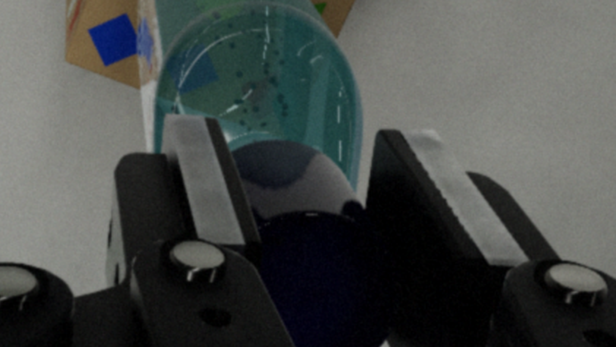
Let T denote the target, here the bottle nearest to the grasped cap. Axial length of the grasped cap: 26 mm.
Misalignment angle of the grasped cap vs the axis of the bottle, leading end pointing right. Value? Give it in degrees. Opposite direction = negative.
-1
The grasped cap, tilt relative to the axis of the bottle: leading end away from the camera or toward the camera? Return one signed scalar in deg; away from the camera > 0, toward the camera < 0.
2
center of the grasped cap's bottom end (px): (272, 214)
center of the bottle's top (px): (264, 186)
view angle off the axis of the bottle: 25 deg
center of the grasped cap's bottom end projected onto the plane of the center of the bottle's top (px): (264, 187)
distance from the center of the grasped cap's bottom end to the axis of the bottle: 0.1 mm
